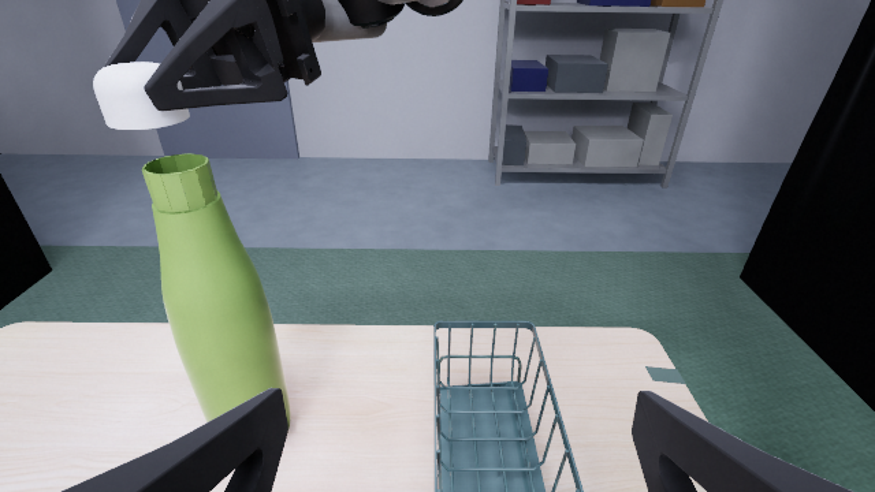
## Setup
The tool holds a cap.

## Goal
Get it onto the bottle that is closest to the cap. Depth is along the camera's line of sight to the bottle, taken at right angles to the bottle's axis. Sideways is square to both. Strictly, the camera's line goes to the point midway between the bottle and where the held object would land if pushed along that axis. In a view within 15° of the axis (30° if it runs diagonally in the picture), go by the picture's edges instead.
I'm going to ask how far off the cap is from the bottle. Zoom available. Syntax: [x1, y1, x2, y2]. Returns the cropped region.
[70, 40, 220, 190]
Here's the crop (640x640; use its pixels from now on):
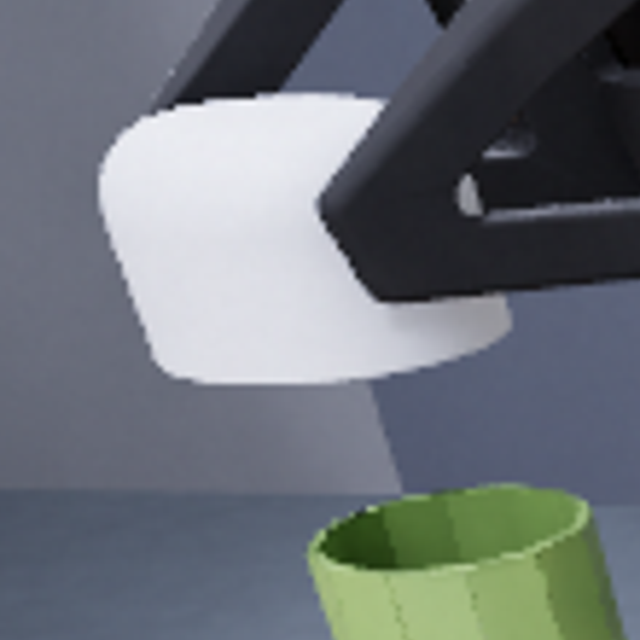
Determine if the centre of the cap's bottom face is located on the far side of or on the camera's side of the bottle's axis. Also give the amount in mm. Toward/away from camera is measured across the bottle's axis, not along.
Unclear from this view: probably between 3.0 mm to the far side and 14.0 mm to the far side. A closer look or another angle would help.
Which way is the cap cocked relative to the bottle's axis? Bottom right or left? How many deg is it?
0°
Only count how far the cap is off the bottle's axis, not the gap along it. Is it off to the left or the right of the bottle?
left
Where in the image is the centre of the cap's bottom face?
(340, 340)
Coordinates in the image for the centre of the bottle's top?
(452, 528)
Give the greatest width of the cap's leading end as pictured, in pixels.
355
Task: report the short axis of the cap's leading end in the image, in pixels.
74
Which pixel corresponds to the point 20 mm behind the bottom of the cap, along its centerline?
(293, 192)
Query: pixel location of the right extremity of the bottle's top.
(591, 506)
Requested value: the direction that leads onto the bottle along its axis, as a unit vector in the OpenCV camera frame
[-0.01, 0.86, 0.51]
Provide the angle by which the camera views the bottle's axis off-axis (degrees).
72
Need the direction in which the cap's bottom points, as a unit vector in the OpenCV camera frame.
[-0.01, 0.86, 0.51]
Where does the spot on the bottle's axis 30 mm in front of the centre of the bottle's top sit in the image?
(390, 322)
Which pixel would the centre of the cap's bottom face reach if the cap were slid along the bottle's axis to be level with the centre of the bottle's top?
(398, 524)
